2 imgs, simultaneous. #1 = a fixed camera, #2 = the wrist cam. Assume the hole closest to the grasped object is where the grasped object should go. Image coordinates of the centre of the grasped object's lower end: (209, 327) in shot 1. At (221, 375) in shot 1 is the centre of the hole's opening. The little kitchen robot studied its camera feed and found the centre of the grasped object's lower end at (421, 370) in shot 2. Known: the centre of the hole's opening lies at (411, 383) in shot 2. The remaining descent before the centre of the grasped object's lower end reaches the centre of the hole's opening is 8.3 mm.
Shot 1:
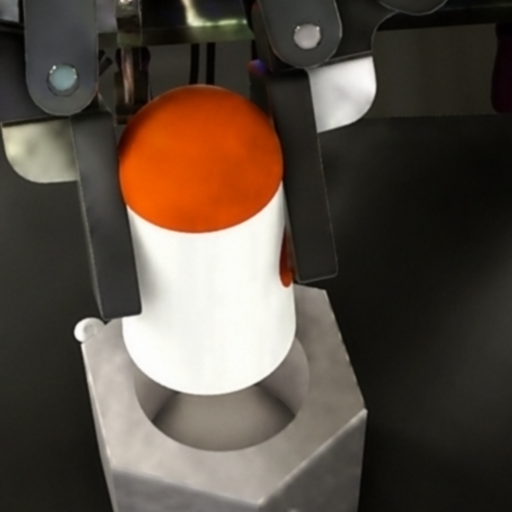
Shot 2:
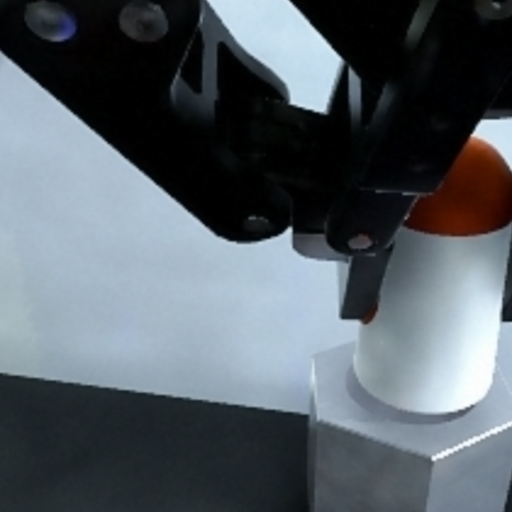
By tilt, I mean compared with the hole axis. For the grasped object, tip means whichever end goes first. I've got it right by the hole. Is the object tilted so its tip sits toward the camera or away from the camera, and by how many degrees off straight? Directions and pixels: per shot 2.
Tip away from the camera, 4.2°

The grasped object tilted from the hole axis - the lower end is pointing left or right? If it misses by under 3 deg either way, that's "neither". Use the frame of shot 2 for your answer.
neither

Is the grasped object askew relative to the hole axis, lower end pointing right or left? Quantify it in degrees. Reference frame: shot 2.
Left, 0.6 deg

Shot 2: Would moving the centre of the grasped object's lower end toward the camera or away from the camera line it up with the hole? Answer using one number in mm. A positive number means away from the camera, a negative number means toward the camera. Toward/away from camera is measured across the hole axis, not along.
5.9

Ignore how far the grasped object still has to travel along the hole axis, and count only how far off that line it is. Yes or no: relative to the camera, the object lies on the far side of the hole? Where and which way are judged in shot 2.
No

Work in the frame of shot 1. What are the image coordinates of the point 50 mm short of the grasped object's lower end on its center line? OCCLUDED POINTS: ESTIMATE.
(197, 148)

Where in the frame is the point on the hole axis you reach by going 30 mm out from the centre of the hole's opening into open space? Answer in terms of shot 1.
(217, 288)

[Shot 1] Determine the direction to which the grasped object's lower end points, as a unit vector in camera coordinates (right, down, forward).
[0.10, 0.59, 0.80]

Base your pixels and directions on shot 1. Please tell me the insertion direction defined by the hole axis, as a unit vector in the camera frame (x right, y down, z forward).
[0.09, 0.53, 0.84]

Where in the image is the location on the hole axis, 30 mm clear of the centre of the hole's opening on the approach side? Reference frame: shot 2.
(423, 280)

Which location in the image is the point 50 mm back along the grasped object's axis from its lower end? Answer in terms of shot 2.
(448, 179)

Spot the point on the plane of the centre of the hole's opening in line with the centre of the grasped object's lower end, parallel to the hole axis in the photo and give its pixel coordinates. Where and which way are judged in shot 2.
(418, 397)

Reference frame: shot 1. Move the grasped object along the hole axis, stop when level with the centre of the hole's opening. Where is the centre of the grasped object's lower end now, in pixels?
(210, 350)

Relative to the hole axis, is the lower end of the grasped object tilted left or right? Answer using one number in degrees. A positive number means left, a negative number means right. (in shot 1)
-0.4

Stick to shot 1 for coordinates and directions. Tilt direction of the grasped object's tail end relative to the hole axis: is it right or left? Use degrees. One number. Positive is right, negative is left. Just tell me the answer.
-0.4
